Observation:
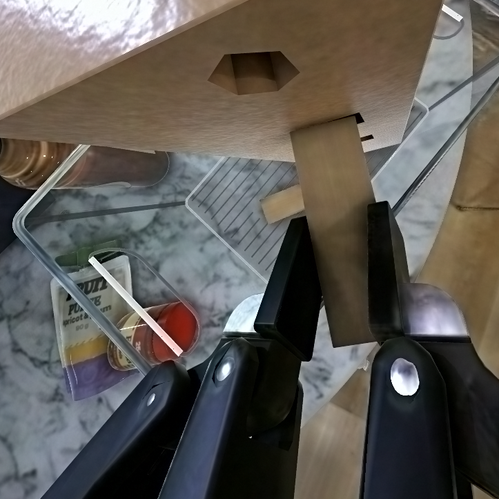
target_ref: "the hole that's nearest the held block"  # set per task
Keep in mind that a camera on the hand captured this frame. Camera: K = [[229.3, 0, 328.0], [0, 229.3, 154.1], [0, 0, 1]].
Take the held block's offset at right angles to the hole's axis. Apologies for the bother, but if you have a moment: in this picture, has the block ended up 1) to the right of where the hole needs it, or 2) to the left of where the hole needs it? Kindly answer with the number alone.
2
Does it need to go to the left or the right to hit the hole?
right
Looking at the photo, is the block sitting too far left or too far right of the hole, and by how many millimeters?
Too far left, 2.3 mm
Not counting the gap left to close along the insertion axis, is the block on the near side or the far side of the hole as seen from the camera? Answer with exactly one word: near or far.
near
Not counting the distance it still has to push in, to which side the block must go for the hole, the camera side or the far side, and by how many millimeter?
To the far side, 4.3 mm.
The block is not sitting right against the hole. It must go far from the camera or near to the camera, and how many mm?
Far from the camera, by 4.3 mm.
